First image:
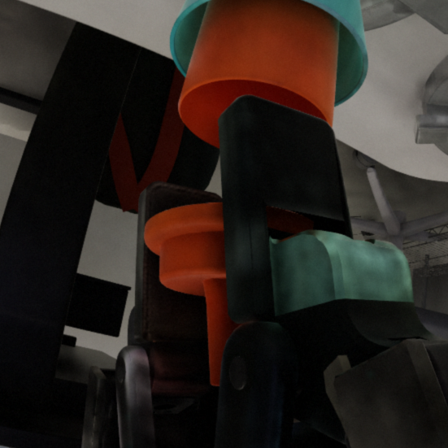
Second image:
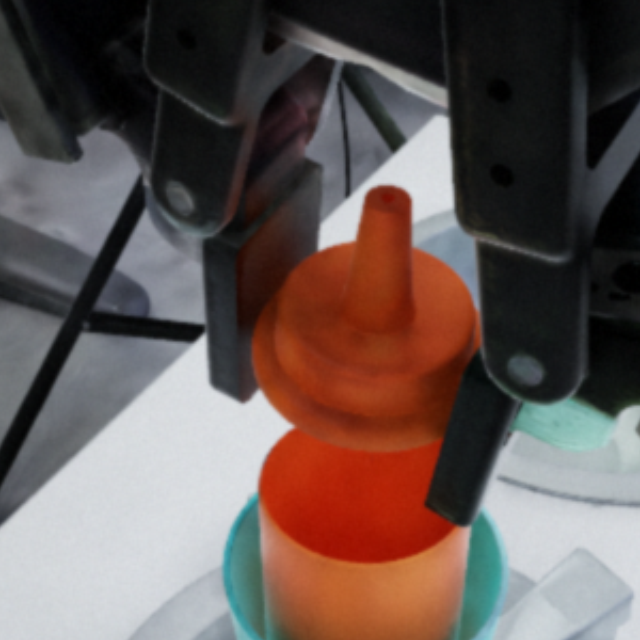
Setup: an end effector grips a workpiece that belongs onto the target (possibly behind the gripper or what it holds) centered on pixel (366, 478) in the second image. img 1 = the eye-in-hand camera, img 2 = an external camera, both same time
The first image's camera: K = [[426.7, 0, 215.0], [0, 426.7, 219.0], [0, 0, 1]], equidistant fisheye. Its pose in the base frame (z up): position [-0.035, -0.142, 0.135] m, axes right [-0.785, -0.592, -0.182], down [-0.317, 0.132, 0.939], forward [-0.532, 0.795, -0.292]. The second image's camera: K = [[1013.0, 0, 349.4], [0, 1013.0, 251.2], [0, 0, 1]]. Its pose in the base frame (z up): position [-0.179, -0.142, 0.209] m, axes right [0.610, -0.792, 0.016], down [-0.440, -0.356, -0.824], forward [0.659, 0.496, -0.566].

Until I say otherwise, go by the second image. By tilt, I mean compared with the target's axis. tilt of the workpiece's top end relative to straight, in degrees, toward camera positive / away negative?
+7°
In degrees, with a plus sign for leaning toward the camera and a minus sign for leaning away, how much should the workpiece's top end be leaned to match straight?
-7°
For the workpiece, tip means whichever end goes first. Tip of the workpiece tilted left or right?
Left
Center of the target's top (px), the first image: (253, 125)
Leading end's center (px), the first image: (233, 234)
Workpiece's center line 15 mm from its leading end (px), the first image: (230, 308)
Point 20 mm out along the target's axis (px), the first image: (239, 207)
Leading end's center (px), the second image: (372, 355)
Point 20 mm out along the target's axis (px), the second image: (369, 386)
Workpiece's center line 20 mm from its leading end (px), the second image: (382, 255)
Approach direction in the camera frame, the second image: [-0.02, 0.82, 0.57]
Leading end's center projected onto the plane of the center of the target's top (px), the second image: (367, 477)
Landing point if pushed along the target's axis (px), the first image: (252, 124)
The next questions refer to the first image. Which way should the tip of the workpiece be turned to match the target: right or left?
Right
